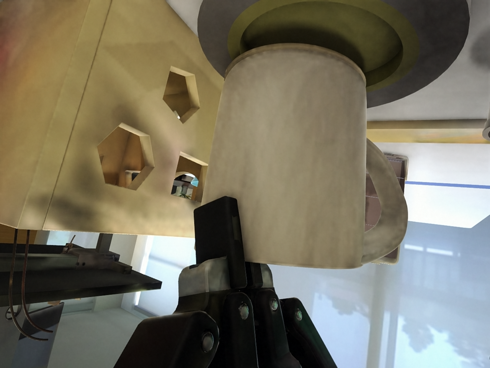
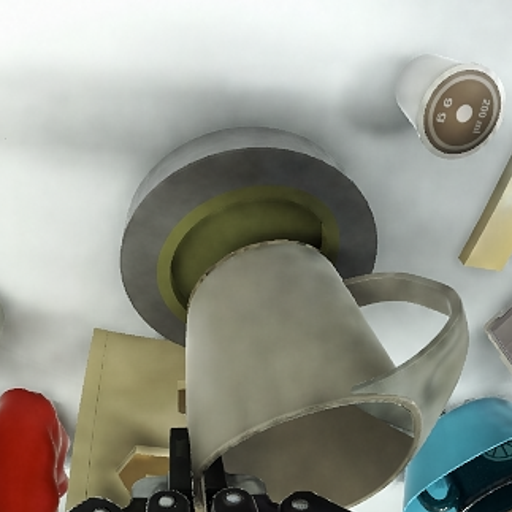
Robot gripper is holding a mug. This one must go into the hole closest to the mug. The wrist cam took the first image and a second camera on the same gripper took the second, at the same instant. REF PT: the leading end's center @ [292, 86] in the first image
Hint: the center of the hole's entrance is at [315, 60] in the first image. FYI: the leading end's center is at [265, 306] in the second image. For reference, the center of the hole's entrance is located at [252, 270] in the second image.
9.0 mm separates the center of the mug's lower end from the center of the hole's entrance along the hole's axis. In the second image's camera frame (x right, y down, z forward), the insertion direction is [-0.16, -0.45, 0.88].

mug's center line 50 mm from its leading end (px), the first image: [284, 165]
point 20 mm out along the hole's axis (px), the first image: [310, 93]
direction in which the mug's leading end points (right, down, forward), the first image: [0.13, -0.97, 0.19]
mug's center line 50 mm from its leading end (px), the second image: [284, 377]
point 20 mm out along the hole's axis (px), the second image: [258, 296]
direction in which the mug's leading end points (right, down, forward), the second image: [-0.17, -0.39, 0.90]
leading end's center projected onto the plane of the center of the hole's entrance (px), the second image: [262, 295]
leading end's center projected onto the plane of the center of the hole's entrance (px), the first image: [294, 73]

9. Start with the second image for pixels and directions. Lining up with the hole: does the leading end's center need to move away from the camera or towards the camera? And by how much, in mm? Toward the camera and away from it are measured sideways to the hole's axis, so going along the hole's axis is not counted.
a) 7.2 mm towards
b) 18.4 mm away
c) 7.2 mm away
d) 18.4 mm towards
d

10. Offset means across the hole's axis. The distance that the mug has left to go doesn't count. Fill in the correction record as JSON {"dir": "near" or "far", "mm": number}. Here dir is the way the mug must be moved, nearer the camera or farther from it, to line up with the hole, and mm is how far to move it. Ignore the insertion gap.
{"dir": "near", "mm": 18.4}

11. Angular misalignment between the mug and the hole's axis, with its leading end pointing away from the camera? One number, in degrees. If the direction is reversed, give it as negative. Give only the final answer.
3.6

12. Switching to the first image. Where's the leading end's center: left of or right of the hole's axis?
left

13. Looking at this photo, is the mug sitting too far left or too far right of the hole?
It's sitting too far left.
